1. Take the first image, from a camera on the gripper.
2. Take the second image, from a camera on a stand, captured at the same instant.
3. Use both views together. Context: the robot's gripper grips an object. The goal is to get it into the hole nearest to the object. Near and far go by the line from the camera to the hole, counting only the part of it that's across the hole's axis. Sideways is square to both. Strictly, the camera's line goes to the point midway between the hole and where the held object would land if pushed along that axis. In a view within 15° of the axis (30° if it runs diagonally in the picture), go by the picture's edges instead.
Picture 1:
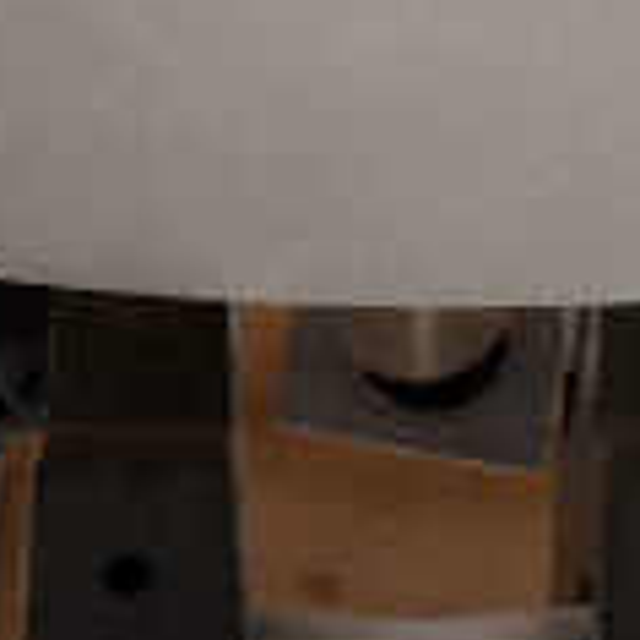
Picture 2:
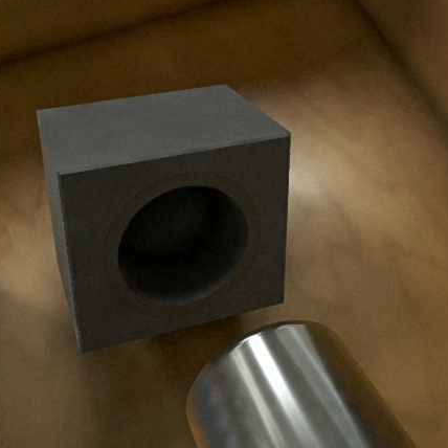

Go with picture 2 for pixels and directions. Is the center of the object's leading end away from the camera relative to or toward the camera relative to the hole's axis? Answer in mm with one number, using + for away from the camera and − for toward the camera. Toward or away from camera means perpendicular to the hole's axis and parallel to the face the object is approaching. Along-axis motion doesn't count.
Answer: 4

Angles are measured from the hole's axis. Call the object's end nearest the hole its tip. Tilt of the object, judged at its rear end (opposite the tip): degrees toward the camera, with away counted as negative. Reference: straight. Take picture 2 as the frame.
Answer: -10°
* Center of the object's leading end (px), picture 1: [417, 298]
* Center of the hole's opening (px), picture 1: [428, 335]
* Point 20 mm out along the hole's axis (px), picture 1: [424, 329]
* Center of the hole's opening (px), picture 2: [185, 248]
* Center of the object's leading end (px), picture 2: [262, 375]
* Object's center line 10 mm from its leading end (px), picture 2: [294, 434]
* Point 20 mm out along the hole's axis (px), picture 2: [224, 310]
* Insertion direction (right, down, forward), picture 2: [-0.31, -0.37, 0.88]
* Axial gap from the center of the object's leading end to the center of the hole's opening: 32 mm
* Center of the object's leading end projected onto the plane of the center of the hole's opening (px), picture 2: [192, 262]
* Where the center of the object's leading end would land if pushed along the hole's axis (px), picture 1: [423, 311]
